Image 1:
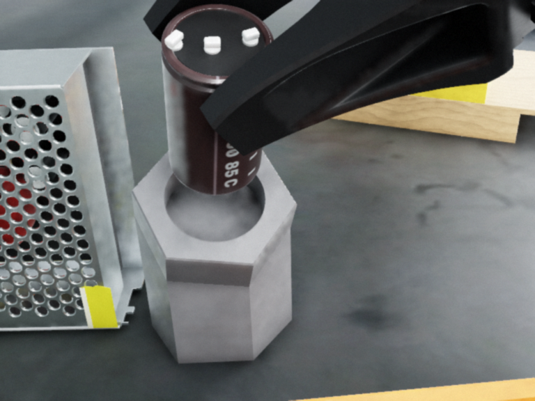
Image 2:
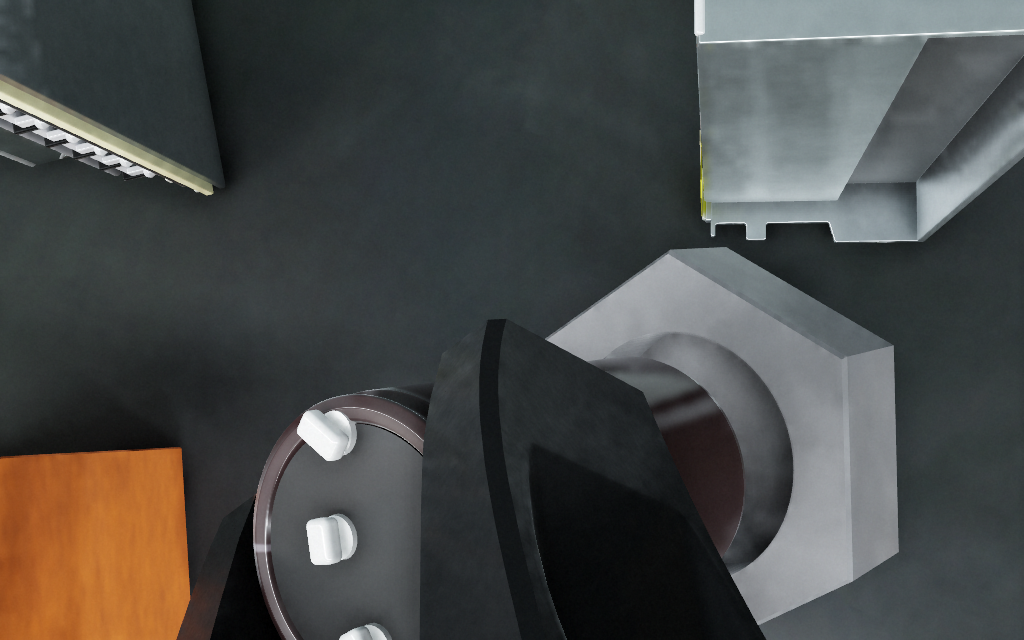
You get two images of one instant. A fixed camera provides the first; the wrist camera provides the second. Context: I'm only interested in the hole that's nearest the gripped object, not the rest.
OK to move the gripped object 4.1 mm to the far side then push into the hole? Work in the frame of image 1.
Not yet. That move goes the wrong way. Move the gripped object 4.1 mm to the near side. Then push it straight in.
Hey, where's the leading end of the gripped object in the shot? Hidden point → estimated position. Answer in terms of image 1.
(215, 159)
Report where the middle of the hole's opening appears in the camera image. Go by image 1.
(215, 197)
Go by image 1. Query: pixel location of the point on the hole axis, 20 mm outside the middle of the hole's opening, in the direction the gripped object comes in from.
(217, 162)
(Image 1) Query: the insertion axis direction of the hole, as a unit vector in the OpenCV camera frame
[-0.11, 0.52, 0.85]
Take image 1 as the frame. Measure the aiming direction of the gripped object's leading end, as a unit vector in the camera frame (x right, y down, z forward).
[-0.08, 0.54, 0.84]
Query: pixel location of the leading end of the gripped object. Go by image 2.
(640, 473)
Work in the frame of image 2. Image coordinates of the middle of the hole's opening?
(674, 457)
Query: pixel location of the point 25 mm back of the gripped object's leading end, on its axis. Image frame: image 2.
(522, 508)
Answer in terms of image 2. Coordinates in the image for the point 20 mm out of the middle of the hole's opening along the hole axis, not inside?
(593, 483)
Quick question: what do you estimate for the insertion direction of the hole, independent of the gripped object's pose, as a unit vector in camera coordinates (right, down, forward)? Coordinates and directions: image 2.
[0.59, -0.07, 0.80]
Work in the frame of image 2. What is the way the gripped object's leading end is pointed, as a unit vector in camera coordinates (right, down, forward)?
[0.58, -0.04, 0.81]
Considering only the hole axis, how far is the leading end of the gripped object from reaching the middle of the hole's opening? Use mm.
15.8 mm
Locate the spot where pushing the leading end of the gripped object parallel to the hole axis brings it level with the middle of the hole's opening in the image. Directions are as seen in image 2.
(702, 453)
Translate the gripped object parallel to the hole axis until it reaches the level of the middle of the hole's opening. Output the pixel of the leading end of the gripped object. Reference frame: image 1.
(213, 186)
